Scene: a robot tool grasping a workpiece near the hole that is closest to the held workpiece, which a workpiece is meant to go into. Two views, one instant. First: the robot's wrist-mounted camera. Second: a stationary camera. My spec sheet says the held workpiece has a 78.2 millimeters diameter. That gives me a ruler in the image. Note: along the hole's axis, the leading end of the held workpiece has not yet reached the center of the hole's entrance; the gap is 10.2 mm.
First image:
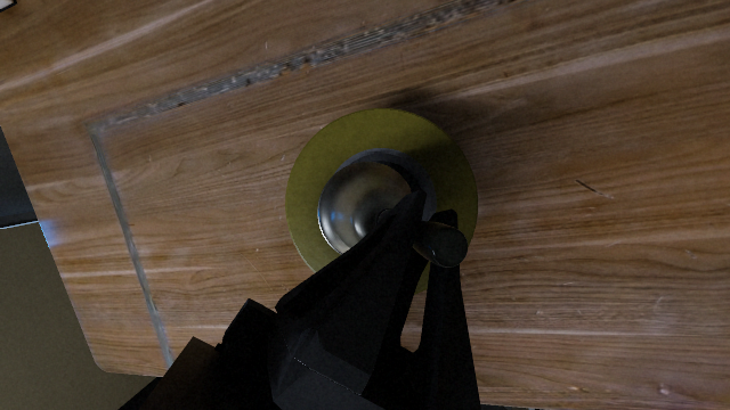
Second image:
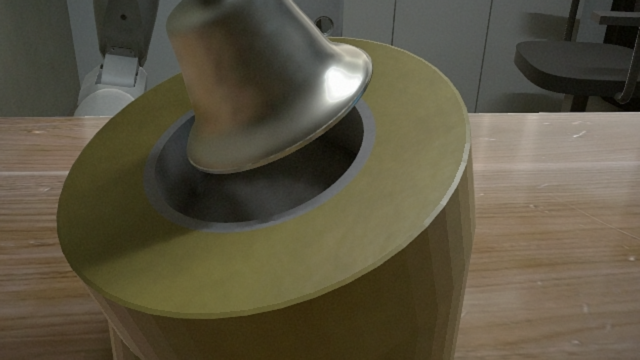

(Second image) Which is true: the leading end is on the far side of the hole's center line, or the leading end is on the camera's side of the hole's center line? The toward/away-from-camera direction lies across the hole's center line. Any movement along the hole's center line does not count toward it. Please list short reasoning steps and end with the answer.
Leading end at (278, 107), hole at (257, 144)
Gap along the axis ≈ 10.2 mm
Pushed straight in, it lands at (285, 128)
Its miss has a component of 7.1 px away from the camera
Scale that way ≈ 1.51 px/mm
Offset = 7.1 / 1.51 = 4.7 mm
Answer: Far side
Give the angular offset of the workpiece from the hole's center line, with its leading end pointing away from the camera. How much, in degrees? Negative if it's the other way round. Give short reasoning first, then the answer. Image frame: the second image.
If it were straight, the workpiece would be seen about 57° from end-on
It's seen about 67° from end-on
Its back end leans 67 - 57 = 10° away from the camera, so its leading end points towards the camera
Answer: -10
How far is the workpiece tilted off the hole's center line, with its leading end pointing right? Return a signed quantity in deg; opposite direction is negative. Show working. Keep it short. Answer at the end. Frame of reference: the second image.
Leading end at (278, 107)
30 mm back along its center line: (240, 39)
If it were straight, that would be at (257, 38)
The difference has a component of 16.9 px left
At about 2.84 px/mm, that's 16.9 / 2.84 = 6.0 mm
Its back end leans asin(6.0 / 30) = 12° that way, so its leading end points right
Answer: 12
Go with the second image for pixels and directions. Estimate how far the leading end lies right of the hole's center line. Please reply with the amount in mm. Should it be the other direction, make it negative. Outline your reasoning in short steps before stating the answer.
Leading end at (278, 107), hole at (257, 144)
Gap along the axis ≈ 10.2 mm
Pushed straight in, it lands at (285, 128)
Its miss has a component of 31.1 px right
Scale that way ≈ 2.59 px/mm
Offset = 31.1 / 2.59 = 12.0 mm
Answer: 12.0
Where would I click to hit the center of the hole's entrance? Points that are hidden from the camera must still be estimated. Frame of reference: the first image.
(380, 202)
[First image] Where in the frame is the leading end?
(367, 211)
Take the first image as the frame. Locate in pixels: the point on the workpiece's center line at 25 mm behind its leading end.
(375, 215)
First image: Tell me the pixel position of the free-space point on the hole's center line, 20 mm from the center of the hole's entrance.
(381, 201)
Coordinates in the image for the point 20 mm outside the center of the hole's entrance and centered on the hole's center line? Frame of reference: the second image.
(243, 102)
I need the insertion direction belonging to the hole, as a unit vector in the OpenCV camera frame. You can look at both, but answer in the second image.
[0.20, 0.73, 0.65]
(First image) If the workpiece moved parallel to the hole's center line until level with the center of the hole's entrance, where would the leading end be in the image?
(368, 211)
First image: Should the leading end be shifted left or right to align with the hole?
Right
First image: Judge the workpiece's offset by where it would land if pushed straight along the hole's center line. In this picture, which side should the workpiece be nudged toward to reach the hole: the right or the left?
It should be nudged toward the right.
